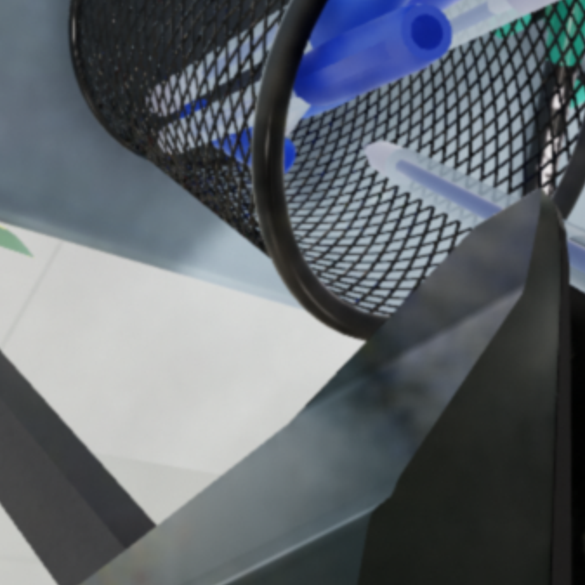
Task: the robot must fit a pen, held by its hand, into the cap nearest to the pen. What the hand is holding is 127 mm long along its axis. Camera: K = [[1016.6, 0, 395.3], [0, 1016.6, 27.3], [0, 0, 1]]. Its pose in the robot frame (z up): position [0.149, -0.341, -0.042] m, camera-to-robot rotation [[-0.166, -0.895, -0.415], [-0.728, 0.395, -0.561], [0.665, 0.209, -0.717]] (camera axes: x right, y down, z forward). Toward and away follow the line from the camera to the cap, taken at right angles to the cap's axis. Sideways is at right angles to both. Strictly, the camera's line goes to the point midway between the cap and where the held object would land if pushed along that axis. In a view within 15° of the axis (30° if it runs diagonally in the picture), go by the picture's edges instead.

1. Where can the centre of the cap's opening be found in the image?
(279, 158)
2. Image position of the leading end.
(363, 146)
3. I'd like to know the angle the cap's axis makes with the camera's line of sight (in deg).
41
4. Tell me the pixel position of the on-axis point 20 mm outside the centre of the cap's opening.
(334, 186)
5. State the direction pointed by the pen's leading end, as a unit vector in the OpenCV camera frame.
[-0.34, -0.05, 0.94]
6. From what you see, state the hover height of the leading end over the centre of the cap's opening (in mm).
16.2
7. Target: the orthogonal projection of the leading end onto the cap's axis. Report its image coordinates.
(323, 180)
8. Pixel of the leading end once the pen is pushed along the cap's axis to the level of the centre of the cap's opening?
(318, 126)
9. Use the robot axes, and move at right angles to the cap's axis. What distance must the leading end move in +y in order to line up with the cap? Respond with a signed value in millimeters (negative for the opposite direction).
11.9
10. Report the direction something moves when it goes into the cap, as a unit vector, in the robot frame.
[0.00, 0.00, -1.00]
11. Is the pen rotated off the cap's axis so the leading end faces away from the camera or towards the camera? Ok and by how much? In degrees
24° away
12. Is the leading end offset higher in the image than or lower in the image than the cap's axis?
Higher
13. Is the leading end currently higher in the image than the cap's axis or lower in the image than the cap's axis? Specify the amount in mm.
10.4 mm higher
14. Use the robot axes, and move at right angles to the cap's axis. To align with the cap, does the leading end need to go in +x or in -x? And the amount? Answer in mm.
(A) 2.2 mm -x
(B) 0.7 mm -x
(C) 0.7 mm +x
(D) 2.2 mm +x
A
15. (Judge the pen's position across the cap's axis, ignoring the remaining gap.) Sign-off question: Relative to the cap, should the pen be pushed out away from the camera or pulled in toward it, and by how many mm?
In toward the camera, 6.3 mm
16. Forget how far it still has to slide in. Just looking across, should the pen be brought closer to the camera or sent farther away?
closer
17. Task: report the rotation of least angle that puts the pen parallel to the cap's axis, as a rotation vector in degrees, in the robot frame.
[18, -17, 0]
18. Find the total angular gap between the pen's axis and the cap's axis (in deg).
24
